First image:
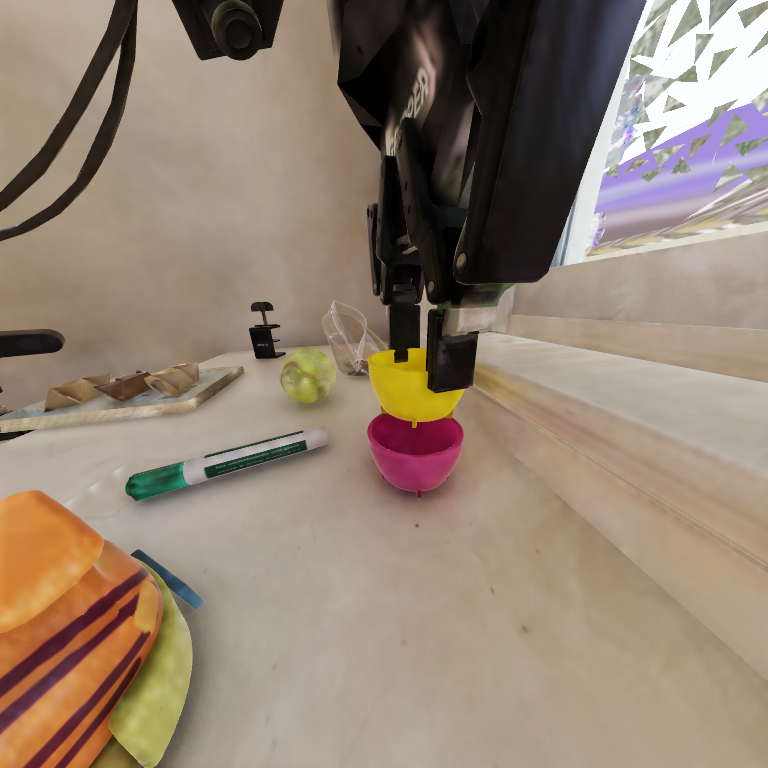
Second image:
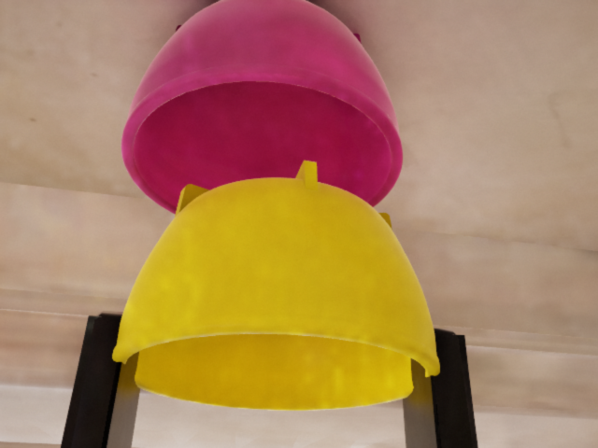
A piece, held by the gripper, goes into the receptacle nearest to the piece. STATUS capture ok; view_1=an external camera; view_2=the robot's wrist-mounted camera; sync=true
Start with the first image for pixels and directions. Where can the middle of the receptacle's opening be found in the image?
x=414, y=427
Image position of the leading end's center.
x=416, y=410
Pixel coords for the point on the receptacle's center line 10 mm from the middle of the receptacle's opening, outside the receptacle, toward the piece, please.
x=414, y=412
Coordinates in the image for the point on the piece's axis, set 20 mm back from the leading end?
x=417, y=380
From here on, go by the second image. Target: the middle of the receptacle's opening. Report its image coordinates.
x=263, y=171
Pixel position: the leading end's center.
x=282, y=216
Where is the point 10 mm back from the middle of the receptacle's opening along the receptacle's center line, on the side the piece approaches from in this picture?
x=261, y=211
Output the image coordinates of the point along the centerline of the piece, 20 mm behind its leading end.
x=279, y=306
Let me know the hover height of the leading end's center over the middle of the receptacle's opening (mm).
9
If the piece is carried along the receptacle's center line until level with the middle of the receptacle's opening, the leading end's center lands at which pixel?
x=283, y=181
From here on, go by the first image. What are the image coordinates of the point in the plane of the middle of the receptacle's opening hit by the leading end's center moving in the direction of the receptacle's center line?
x=416, y=422
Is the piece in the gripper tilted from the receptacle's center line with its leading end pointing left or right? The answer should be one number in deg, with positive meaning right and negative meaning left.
-1
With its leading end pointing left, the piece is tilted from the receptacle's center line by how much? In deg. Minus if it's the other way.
1
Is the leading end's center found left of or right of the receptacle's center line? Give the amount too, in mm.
1 mm right
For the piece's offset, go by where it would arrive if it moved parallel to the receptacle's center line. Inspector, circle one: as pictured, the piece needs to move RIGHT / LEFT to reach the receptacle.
Left
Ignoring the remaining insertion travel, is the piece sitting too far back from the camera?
Yes.
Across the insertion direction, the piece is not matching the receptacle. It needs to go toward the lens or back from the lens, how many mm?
Toward the lens, 6 mm.
